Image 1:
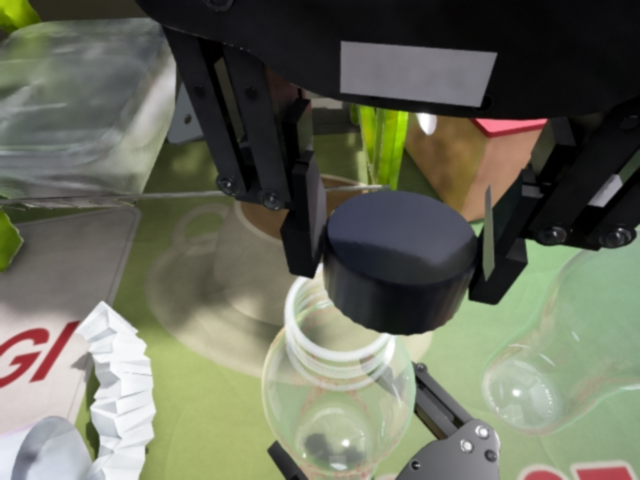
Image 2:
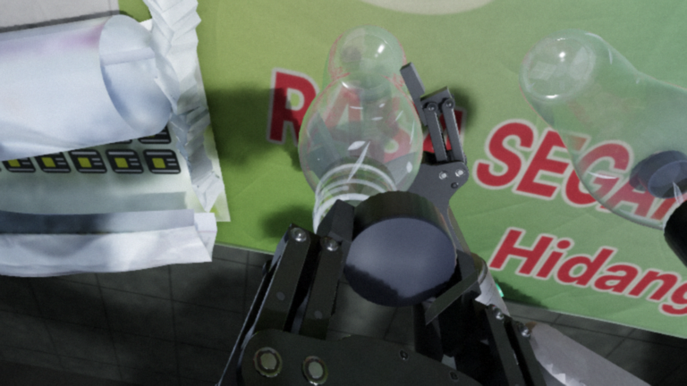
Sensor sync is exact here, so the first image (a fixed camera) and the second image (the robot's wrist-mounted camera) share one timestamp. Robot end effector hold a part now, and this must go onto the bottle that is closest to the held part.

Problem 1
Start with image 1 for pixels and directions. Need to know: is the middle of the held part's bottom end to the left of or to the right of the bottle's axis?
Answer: Right
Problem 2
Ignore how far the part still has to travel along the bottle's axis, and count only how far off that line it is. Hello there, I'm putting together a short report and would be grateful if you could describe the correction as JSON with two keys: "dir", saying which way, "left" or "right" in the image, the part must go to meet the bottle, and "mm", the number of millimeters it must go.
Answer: {"dir": "left", "mm": 13.7}
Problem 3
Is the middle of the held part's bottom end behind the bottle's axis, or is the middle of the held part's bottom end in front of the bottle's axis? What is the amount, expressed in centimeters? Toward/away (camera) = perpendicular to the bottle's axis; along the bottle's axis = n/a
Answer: 0.82 cm behind
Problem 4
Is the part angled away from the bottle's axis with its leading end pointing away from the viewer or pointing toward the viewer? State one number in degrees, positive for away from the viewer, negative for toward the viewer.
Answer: -10
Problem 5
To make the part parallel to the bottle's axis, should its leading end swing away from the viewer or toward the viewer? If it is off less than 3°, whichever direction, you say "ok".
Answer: Away
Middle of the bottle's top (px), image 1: [340, 303]
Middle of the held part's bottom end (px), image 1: [391, 277]
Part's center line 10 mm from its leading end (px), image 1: [396, 252]
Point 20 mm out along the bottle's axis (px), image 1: [341, 263]
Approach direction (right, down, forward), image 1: [0.03, 0.64, 0.76]
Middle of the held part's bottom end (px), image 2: [393, 237]
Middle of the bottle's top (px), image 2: [353, 229]
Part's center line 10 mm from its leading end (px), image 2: [396, 252]
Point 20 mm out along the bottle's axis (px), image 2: [350, 265]
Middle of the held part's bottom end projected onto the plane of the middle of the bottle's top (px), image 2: [393, 228]
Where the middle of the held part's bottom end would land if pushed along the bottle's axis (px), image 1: [389, 287]
